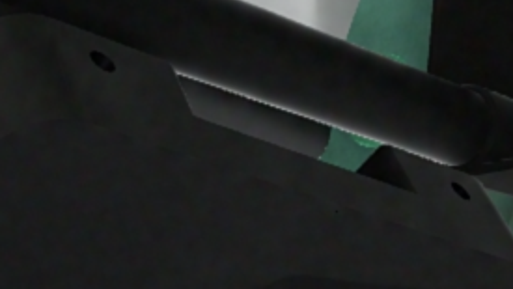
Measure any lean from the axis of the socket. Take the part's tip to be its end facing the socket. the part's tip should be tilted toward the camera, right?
no
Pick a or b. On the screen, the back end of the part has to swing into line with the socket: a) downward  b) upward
a
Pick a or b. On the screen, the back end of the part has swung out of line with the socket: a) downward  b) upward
b
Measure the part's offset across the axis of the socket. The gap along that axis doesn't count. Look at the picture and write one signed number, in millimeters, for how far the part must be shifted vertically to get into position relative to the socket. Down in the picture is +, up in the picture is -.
-10.7 mm
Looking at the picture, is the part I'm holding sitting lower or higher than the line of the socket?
lower
